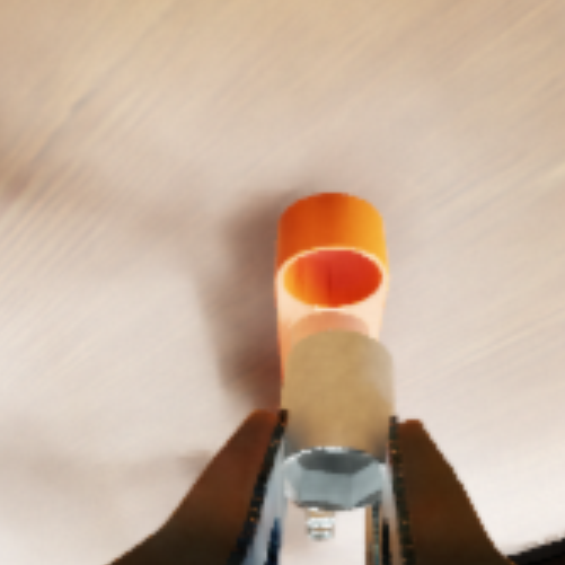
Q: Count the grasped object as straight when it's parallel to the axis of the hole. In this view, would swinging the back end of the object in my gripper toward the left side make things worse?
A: Yes
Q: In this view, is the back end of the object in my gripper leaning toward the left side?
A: Yes
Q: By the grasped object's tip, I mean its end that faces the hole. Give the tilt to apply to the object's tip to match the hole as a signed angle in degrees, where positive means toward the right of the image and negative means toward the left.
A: -3°
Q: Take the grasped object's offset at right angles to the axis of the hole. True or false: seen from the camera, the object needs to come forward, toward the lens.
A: False
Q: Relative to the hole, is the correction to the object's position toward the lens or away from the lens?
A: Away from the lens
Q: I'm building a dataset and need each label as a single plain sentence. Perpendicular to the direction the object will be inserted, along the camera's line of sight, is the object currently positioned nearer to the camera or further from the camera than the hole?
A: It is positioned nearer to the camera.
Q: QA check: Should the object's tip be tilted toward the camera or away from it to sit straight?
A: The tip should be tilted 14° toward the camera.
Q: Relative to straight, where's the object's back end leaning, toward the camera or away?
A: It's leaning toward the camera.
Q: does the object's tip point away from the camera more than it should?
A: yes
